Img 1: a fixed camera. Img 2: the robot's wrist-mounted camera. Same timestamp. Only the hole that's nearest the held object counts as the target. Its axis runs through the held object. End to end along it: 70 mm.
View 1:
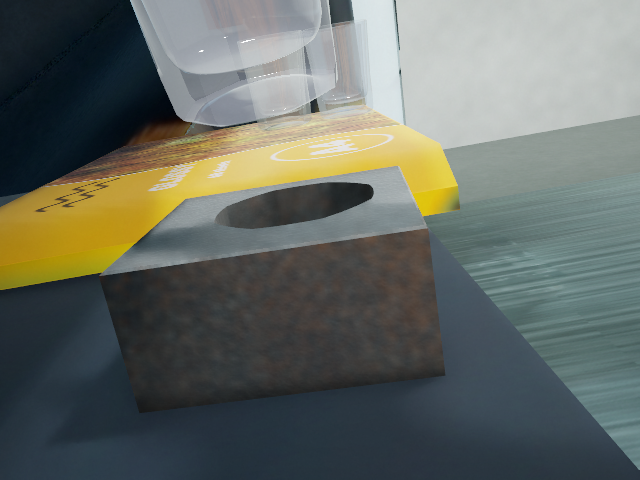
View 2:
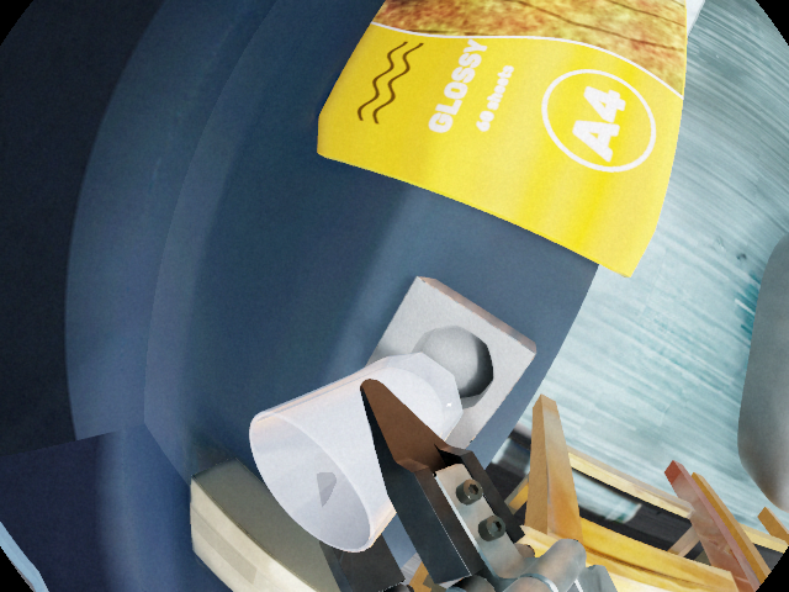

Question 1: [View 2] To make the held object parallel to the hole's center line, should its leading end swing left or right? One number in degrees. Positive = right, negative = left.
-9
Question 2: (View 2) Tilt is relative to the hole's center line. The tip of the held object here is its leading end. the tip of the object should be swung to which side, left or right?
left
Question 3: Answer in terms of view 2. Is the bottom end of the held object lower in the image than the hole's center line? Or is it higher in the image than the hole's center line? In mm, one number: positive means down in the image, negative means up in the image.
5.1
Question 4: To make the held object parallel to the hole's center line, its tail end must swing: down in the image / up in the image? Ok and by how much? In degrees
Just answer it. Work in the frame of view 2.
up, 10 degrees
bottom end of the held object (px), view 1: [261, 97]
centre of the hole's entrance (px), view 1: [294, 202]
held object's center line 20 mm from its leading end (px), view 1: [239, 17]
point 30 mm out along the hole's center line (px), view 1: [274, 94]
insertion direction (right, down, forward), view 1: [0.17, 0.94, 0.29]
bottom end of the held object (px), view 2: [419, 394]
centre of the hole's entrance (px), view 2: [449, 369]
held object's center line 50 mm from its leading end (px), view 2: [345, 456]
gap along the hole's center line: 30.1 mm
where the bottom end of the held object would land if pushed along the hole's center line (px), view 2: [438, 378]
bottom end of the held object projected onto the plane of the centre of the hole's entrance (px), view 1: [283, 210]
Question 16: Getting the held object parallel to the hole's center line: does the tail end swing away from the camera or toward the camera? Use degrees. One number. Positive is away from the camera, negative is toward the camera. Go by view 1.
13
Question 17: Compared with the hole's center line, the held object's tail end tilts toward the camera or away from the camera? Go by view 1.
toward
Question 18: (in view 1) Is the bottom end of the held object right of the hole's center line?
no
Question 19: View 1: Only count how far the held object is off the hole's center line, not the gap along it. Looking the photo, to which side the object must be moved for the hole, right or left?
Right
